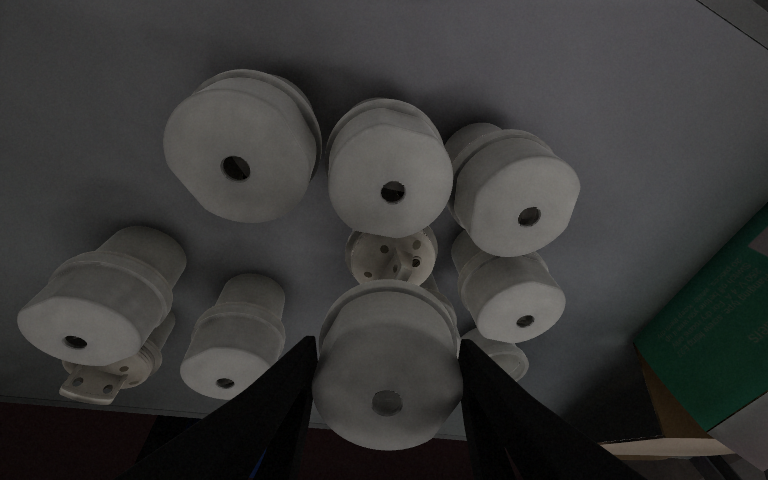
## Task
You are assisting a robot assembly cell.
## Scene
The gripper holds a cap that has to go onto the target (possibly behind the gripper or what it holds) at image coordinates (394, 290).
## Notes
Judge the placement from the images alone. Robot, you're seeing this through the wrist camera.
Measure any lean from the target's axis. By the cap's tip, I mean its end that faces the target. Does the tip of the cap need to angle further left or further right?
Further left

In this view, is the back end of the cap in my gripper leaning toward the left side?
Yes

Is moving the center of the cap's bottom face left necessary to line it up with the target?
no

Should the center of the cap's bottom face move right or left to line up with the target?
right

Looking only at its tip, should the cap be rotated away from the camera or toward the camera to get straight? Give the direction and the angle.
Toward the camera, 19°
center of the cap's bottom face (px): [387, 340]
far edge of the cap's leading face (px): [395, 394]
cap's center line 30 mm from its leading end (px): [386, 400]
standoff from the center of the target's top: 26.8 mm
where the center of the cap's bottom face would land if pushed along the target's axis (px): [381, 291]
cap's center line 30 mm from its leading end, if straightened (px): [398, 421]
